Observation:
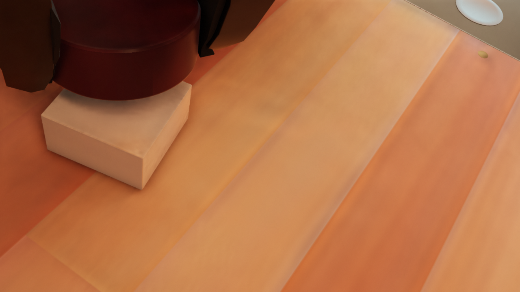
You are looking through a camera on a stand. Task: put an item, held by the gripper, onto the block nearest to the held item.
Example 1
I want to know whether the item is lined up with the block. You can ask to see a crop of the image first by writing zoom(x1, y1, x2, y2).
zoom(0, 0, 260, 260)
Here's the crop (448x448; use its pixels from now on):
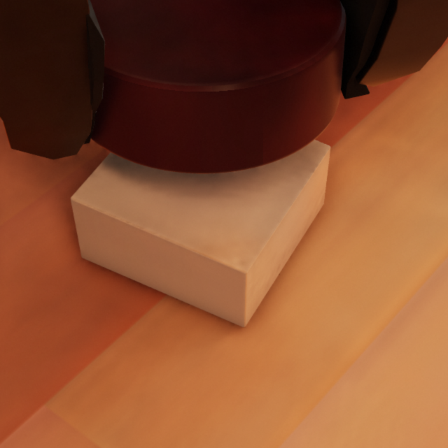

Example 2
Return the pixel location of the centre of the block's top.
(207, 170)

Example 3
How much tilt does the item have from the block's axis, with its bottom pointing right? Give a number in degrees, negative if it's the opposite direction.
+2.2

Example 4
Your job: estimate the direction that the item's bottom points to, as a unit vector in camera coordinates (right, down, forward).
[-0.11, 0.71, 0.70]

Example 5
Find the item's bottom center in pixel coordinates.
(208, 92)

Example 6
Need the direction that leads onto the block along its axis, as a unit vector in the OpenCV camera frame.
[-0.17, 0.60, 0.78]

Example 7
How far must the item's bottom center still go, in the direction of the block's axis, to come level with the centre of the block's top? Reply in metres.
0.0097 m

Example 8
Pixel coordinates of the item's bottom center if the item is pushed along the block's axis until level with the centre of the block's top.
(208, 135)

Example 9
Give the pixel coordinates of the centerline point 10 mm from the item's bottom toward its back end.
(204, 36)

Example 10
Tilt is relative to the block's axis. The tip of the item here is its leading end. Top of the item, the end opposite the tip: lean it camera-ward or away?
Camera-ward

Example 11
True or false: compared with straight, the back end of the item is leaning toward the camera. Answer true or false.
false

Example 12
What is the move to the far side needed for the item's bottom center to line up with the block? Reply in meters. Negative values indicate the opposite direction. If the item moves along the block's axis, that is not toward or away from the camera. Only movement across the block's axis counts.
-0.0074

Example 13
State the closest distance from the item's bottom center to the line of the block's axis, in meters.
0.0074
